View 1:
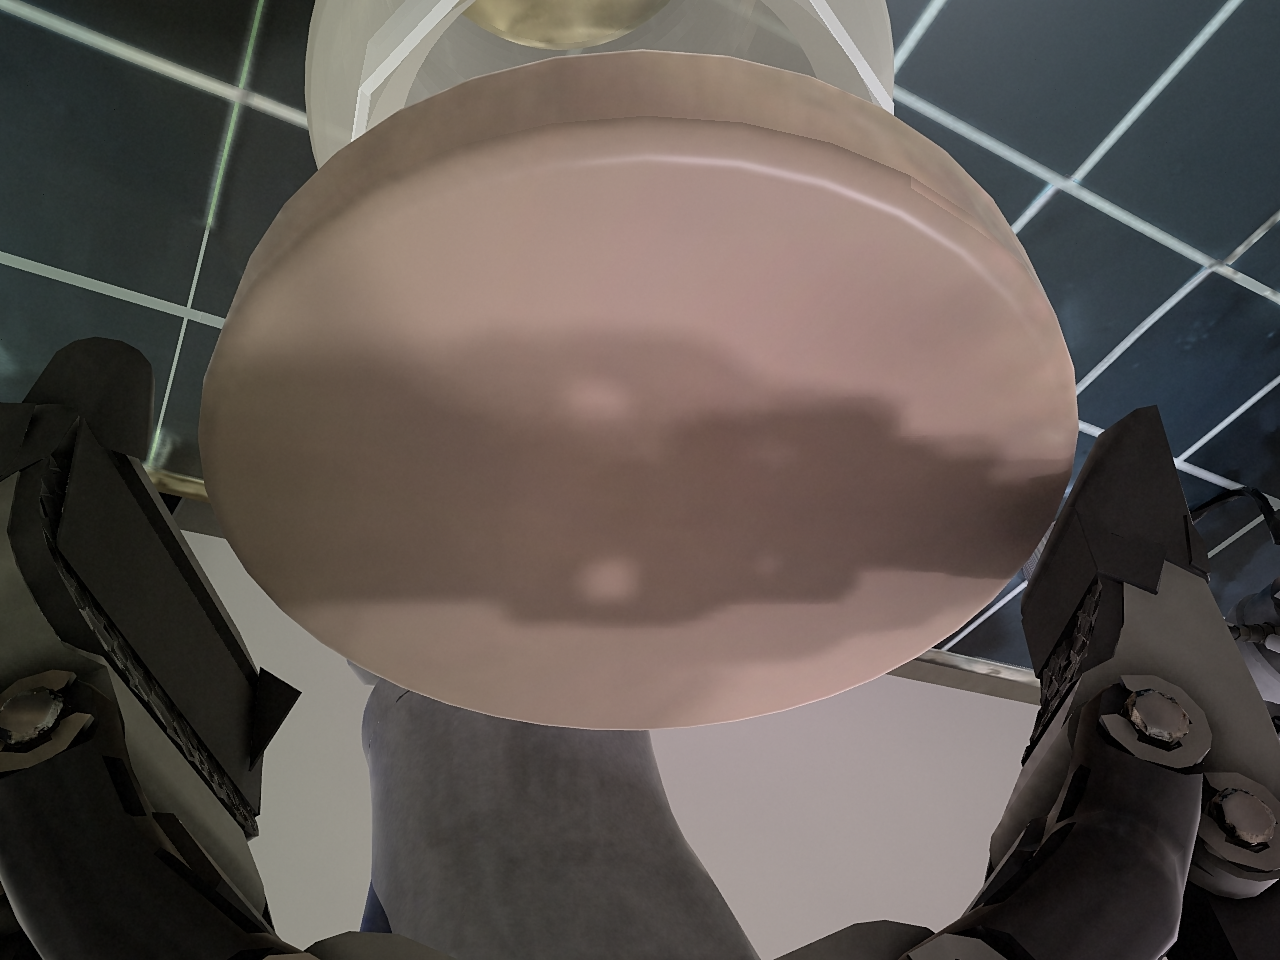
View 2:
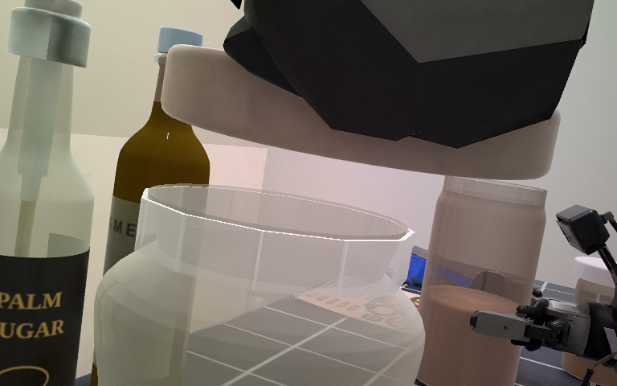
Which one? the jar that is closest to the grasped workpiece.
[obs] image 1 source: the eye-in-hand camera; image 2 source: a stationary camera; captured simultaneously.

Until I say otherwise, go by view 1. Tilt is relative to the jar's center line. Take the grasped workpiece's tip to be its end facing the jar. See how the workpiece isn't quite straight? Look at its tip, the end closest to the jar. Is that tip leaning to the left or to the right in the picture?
Right

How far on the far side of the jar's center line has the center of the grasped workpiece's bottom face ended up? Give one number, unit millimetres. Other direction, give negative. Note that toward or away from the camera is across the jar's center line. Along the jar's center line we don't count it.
+17.1

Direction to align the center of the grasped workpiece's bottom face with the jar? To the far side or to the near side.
near side

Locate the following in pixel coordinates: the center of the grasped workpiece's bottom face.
[638, 434]

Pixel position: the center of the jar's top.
[626, 233]

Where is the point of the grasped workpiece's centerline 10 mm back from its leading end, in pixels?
[640, 488]

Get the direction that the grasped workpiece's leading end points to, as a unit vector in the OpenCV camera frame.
[-0.03, -0.73, 0.68]

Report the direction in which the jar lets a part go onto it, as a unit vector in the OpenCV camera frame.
[-0.12, -0.72, 0.68]

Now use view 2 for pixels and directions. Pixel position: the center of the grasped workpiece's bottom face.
[351, 138]

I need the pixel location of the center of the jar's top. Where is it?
[279, 209]

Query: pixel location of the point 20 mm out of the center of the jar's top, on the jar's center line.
[289, 140]

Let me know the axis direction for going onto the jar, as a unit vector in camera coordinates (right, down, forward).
[-0.15, 0.98, 0.10]

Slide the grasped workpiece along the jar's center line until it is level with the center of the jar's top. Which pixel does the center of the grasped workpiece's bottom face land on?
[338, 218]

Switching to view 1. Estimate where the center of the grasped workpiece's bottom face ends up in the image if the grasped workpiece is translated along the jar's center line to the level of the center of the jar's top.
[621, 331]

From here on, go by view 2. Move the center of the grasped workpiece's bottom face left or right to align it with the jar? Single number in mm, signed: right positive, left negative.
-17.4

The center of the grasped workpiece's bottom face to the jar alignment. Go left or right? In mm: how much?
left, 17.4 mm

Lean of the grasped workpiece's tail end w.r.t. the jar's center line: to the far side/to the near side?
near side

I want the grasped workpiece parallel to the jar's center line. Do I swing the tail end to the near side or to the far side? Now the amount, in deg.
far side, 5.2°
